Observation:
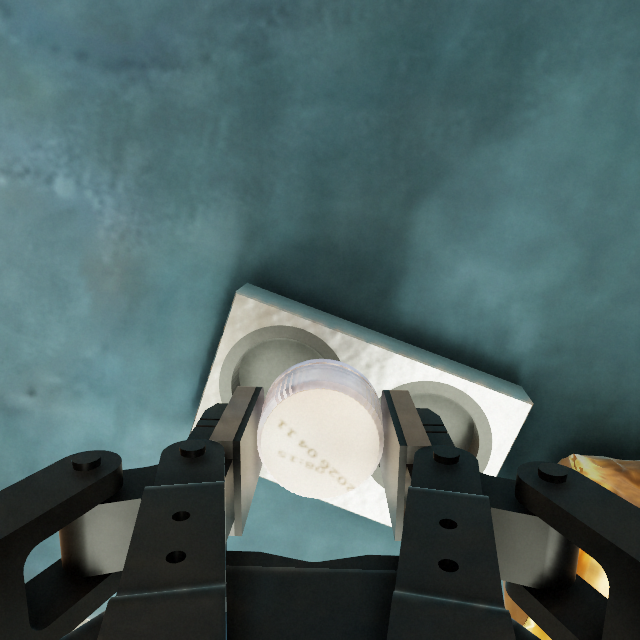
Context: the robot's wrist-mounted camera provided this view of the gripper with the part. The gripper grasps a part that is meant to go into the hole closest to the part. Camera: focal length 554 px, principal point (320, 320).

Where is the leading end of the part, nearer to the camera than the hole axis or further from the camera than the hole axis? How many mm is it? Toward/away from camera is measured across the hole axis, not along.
Nearer, 6.2 mm

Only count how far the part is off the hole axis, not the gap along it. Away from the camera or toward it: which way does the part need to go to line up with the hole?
away

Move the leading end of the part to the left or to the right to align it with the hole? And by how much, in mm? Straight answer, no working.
Left, 13.7 mm

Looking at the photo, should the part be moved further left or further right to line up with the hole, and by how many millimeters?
Further left, 13.7 mm

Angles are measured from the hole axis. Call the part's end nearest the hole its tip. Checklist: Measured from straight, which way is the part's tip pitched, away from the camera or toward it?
The tip is pitched 2° away from the camera.

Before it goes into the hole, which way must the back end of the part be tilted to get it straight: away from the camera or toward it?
The back end must be tilted 2° away from the camera.

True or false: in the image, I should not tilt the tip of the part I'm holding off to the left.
True

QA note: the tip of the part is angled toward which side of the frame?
Left

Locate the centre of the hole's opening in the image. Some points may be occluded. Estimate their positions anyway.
(282, 388)

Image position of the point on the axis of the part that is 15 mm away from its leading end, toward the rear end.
(321, 438)

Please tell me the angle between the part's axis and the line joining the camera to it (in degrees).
23°

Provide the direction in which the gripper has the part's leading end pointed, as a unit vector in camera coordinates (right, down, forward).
[0.02, -0.22, 0.98]

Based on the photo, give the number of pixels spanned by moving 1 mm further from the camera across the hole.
2.9

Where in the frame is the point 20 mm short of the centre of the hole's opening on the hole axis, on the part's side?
(270, 413)

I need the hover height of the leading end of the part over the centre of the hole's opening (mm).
22.4 mm

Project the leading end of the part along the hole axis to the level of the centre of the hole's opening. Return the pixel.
(329, 387)
